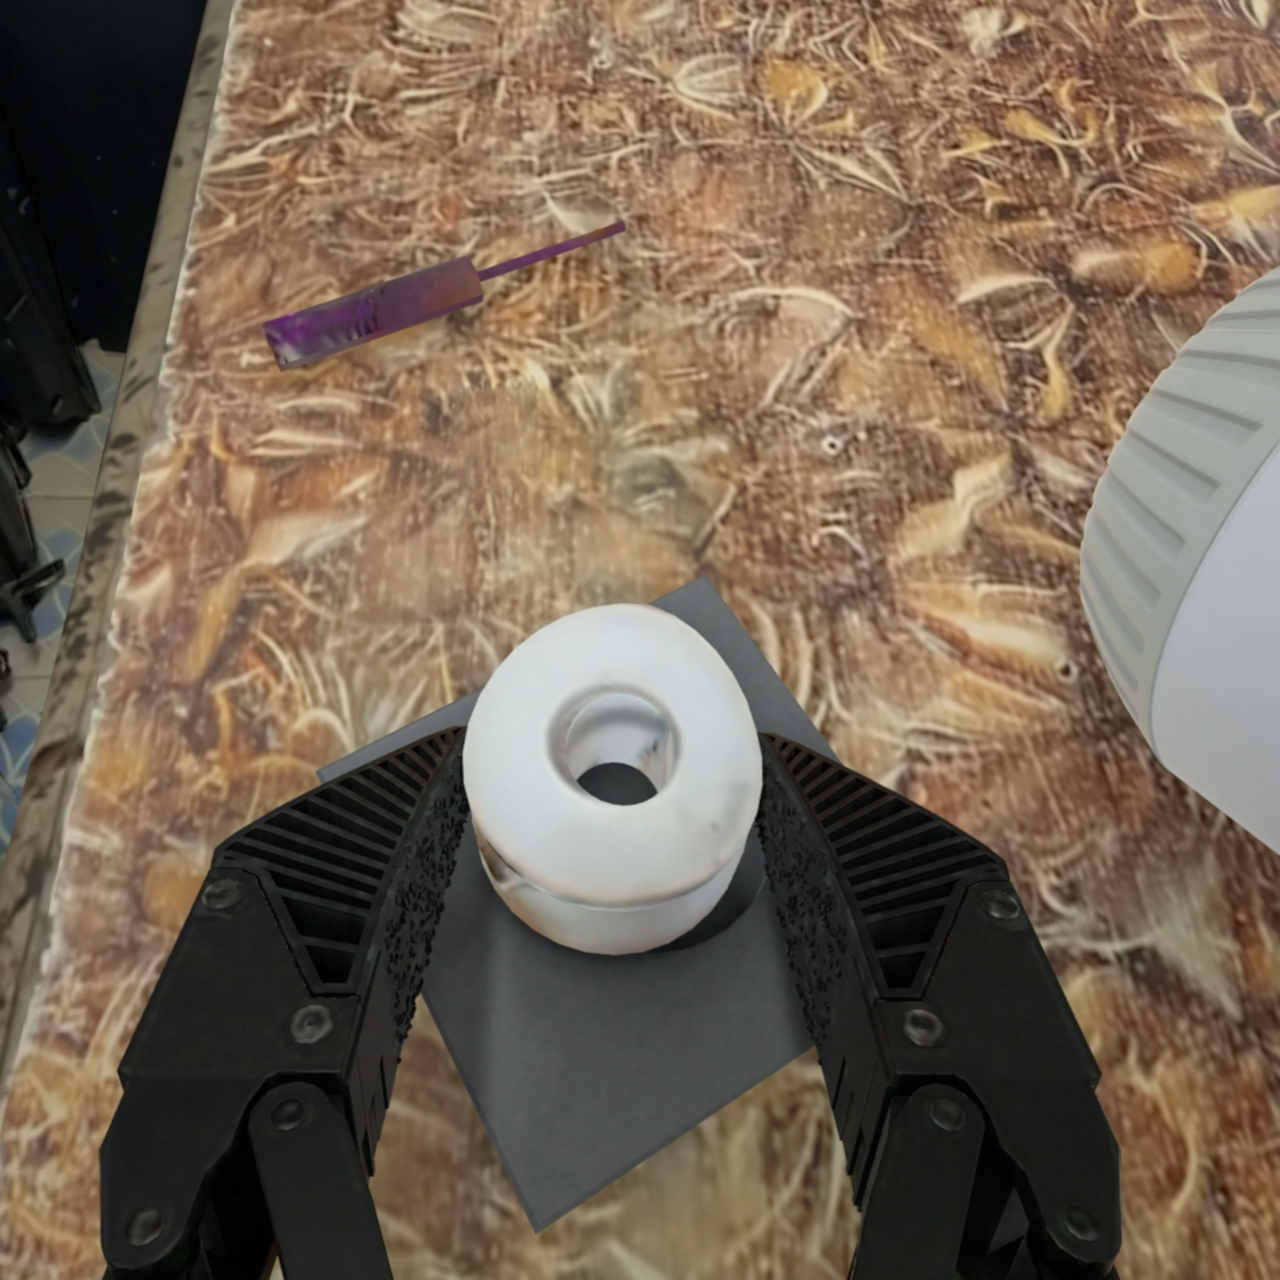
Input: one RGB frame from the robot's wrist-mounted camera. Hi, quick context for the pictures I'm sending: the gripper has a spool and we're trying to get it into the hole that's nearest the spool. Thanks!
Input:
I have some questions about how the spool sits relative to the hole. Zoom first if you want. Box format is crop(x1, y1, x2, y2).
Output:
crop(290, 460, 890, 1060)
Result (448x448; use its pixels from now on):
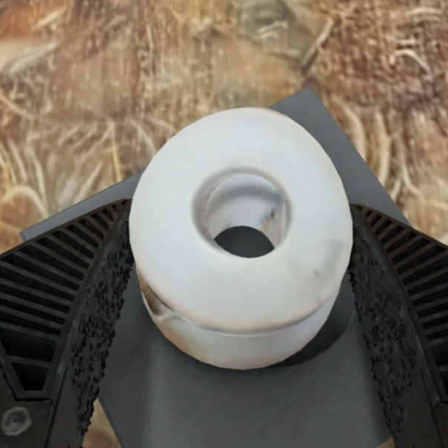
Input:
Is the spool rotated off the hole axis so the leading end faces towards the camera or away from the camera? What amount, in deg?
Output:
towards, 2.1°
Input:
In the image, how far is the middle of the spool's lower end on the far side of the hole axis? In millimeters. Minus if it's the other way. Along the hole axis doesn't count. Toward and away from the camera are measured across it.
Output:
-2.5
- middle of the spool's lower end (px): (242, 259)
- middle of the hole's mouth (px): (270, 259)
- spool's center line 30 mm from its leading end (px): (247, 212)
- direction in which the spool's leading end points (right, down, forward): [-0.06, 0.50, 0.87]
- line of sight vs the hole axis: 18.4°
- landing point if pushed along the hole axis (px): (242, 266)
